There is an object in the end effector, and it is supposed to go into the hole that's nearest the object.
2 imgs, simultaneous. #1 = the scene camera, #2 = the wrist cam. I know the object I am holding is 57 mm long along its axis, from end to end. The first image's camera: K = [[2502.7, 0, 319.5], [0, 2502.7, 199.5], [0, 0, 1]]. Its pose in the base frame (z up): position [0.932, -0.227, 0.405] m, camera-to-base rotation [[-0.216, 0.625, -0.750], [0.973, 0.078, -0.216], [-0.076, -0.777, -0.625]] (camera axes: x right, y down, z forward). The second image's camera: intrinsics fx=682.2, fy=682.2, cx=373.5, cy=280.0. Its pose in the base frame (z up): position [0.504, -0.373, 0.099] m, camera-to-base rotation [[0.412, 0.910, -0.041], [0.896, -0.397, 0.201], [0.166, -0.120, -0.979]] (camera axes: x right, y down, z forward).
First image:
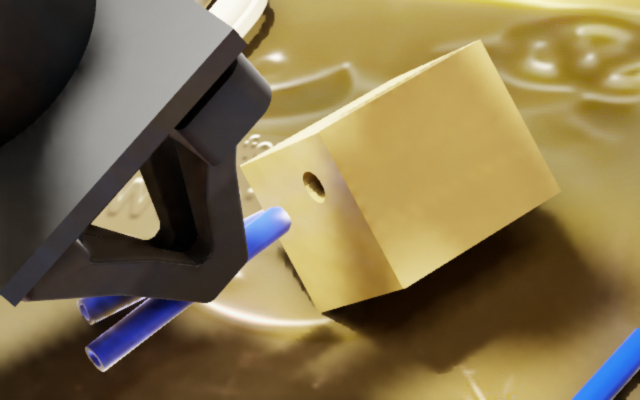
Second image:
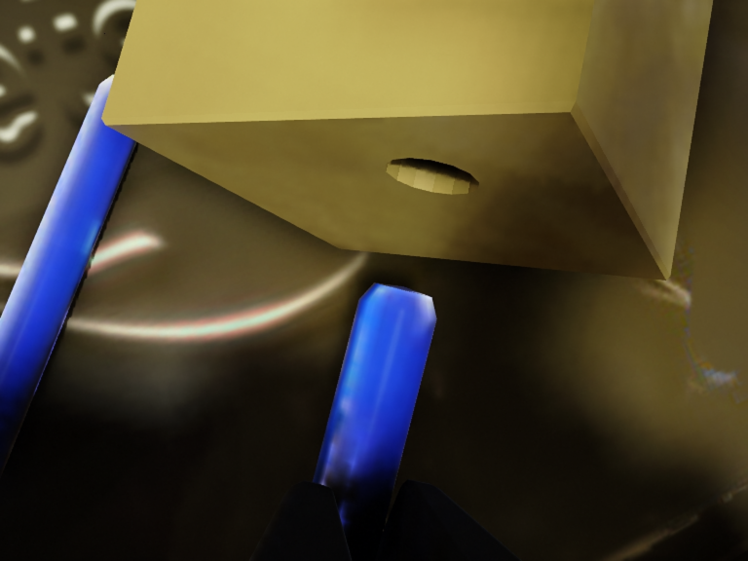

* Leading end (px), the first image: (285, 214)
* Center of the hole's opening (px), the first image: (314, 187)
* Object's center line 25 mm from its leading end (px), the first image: (202, 277)
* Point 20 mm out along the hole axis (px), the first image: (247, 226)
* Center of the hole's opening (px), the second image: (431, 177)
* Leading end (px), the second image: (403, 286)
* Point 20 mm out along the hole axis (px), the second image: (380, 413)
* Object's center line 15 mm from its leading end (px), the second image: (361, 455)
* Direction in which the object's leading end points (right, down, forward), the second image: [0.24, -0.97, 0.00]
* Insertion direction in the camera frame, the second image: [0.22, -0.96, 0.15]
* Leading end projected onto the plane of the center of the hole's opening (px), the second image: (425, 186)
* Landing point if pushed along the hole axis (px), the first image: (315, 197)
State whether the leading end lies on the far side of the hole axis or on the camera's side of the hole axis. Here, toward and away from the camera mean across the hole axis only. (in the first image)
Far side
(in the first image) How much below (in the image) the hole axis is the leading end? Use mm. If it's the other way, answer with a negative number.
+2.2
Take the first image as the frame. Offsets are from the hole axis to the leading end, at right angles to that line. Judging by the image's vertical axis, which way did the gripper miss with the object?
Down
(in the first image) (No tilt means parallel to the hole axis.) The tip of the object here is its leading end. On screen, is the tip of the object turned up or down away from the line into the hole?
up
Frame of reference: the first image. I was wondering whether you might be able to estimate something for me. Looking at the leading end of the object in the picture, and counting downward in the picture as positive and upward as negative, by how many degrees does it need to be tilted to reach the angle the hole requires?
+6°
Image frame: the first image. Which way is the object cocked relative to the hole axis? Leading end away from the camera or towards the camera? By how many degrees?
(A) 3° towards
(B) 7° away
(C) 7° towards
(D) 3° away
C
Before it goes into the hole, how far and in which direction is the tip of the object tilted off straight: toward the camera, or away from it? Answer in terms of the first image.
7° toward the camera
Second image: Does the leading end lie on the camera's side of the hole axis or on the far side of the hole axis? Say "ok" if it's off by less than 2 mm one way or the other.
Far side
